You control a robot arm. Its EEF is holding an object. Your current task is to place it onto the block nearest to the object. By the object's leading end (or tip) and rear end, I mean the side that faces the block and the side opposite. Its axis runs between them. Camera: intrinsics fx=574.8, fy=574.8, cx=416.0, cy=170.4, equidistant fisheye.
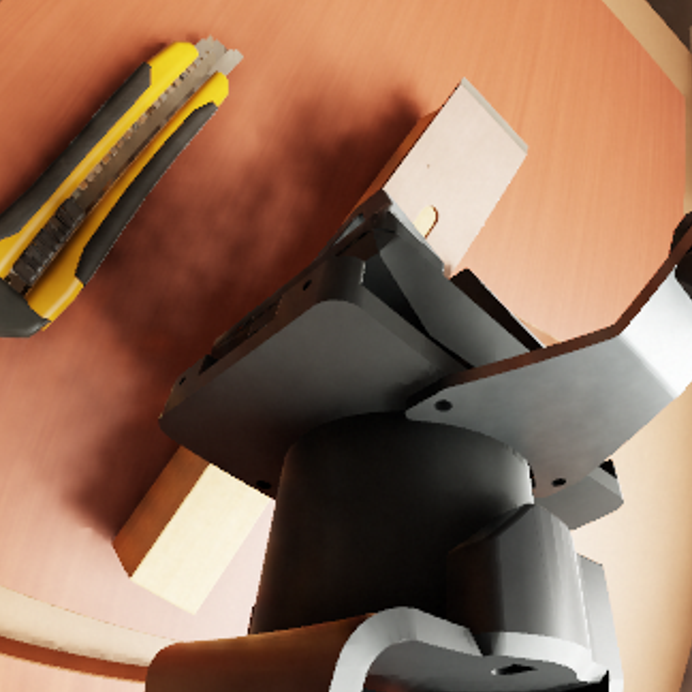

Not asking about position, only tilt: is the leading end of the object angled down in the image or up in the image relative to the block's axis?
up
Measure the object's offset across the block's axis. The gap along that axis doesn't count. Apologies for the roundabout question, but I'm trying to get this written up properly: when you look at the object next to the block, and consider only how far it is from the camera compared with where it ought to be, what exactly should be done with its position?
Move it closer to the camera
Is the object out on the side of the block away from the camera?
Yes
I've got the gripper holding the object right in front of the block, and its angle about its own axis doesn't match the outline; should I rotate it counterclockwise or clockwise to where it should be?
Rotate it 4.1° clockwise.
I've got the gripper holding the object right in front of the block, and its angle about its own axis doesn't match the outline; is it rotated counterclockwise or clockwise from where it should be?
It's rotated 4.1° counterclockwise from where it should be.
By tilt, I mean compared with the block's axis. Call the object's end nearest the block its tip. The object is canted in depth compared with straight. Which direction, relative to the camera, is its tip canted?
Away from the camera
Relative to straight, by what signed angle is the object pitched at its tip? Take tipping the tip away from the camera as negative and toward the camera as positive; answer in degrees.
-10.0°
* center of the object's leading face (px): (385, 275)
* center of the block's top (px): (353, 312)
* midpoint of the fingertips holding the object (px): (415, 241)
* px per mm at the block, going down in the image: 2.5
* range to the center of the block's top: 22.7 cm
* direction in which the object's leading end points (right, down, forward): [-0.49, 0.09, 0.86]
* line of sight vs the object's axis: 26.9°
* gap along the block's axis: 21.1 mm
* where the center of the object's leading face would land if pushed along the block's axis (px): (354, 281)
